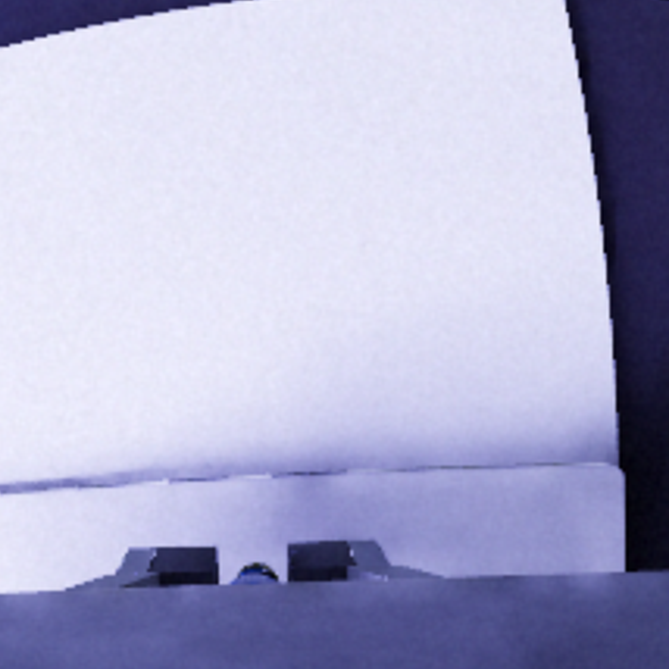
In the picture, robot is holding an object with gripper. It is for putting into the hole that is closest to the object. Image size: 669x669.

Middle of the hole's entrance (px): [257, 585]
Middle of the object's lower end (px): [256, 587]
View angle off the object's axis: 11 degrees
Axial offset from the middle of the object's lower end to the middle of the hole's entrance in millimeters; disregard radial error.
Unclear when looking along the axis: probably 6 to 24 mm. A side view would settle it.
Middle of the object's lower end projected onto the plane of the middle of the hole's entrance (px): [265, 577]
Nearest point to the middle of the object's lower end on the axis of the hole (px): [247, 595]
